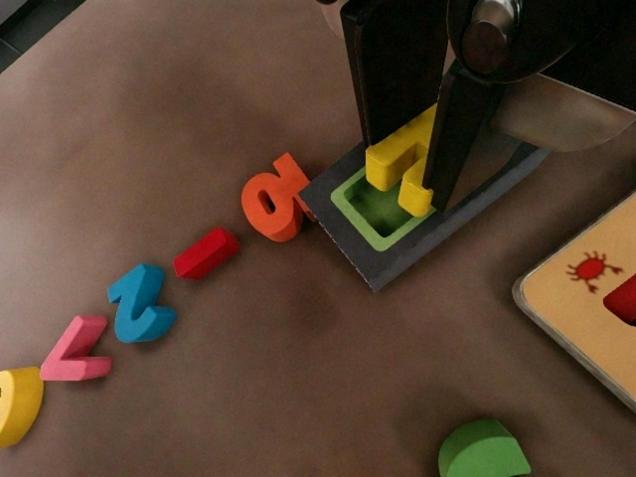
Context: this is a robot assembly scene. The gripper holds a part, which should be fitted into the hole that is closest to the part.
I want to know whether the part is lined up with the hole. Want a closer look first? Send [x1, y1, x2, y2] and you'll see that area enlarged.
[280, 0, 600, 320]
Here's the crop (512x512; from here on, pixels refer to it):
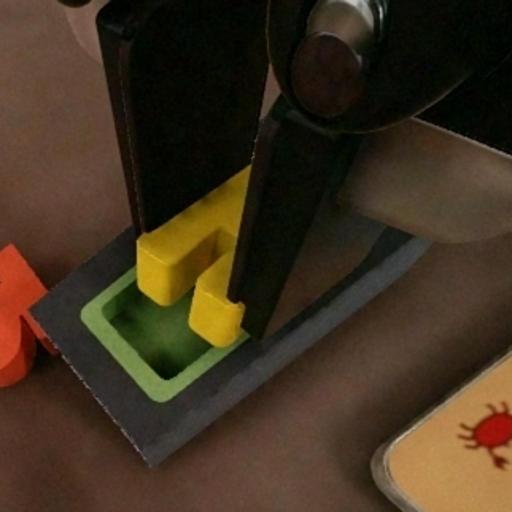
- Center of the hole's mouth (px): x=191, y=295
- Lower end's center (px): x=232, y=266
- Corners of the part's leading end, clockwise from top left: x=132, y=286, x=240, y=193, x=339, y=244, x=221, y=353
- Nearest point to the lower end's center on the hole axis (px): x=191, y=286
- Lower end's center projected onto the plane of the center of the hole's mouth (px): x=230, y=276
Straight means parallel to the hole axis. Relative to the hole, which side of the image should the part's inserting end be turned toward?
Right
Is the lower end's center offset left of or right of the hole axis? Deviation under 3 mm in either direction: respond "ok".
Right
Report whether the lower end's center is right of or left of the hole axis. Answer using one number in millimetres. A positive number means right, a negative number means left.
7
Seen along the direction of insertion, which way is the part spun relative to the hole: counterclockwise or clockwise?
It's spun counterclockwise.
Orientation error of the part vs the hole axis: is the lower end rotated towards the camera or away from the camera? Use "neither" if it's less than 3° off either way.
Towards
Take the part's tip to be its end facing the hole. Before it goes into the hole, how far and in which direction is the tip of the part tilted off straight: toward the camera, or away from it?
5° toward the camera
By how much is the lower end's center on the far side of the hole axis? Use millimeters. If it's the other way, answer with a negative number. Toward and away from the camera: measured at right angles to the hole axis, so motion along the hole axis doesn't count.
5
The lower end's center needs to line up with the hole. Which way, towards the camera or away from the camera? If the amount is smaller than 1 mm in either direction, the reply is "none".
Towards
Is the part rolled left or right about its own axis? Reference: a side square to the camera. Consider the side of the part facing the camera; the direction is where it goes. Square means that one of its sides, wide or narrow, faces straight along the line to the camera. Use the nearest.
Left
